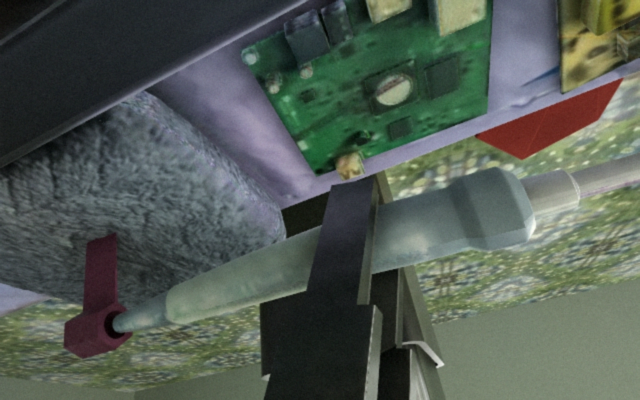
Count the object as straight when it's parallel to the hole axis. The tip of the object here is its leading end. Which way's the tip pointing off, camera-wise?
Away from the camera.
